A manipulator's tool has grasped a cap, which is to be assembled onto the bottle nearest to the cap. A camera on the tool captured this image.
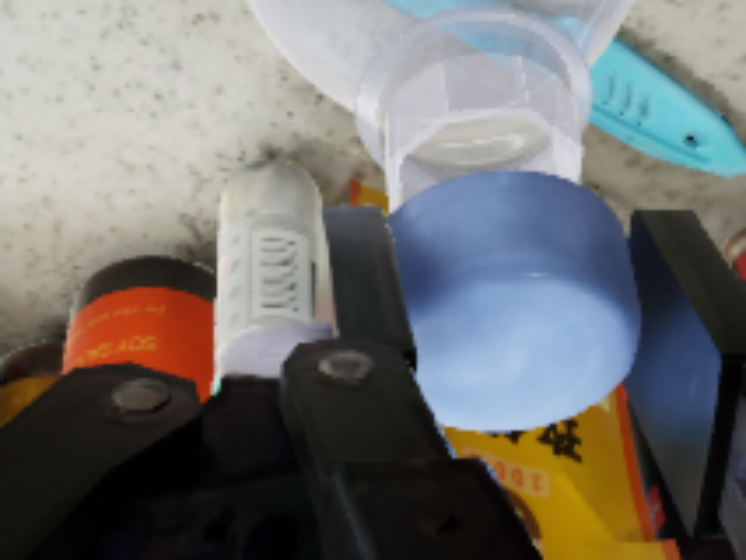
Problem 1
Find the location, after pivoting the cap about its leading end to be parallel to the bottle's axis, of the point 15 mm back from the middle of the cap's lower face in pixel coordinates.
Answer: (507, 354)
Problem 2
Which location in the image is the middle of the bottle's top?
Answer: (484, 182)
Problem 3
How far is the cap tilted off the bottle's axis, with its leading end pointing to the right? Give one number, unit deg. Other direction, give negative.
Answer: 0
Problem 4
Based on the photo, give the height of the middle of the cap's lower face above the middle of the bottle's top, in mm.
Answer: 17.0 mm
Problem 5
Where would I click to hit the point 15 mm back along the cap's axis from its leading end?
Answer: (508, 357)
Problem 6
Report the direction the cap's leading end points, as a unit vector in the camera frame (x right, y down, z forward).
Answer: [0.01, -0.72, 0.70]
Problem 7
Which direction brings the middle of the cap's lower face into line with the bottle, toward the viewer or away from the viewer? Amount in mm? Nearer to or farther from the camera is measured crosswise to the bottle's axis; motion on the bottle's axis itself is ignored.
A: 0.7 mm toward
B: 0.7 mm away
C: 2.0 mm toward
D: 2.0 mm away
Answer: D
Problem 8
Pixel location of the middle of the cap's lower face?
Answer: (493, 263)
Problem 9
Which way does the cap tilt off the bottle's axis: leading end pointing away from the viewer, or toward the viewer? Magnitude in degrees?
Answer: Toward, 2 deg
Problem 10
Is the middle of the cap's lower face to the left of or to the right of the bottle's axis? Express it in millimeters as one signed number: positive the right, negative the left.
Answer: -0.4
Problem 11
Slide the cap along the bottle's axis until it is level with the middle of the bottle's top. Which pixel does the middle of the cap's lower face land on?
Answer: (479, 172)
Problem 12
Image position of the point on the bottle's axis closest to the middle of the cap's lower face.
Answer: (498, 273)
